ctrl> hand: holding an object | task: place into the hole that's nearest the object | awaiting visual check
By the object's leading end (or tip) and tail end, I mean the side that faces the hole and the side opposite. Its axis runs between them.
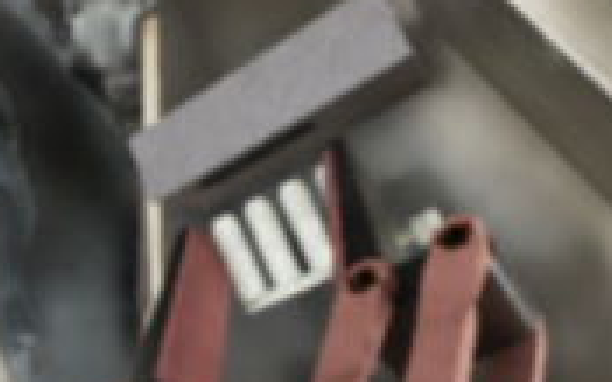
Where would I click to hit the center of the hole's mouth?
(255, 156)
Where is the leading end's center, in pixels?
(271, 192)
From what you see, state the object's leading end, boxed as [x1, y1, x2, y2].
[207, 158, 339, 223]
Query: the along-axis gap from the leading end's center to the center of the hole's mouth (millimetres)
20.0 mm
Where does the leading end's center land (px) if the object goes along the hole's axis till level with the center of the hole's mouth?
(248, 137)
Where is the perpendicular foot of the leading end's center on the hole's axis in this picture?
(276, 206)
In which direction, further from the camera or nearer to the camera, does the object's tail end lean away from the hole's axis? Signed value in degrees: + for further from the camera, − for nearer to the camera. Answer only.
3.9
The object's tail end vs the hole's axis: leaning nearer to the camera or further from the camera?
Further
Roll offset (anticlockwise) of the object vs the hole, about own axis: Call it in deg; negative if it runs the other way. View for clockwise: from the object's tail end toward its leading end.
0.6
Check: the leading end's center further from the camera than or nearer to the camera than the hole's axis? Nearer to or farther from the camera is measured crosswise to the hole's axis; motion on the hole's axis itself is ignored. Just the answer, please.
Nearer
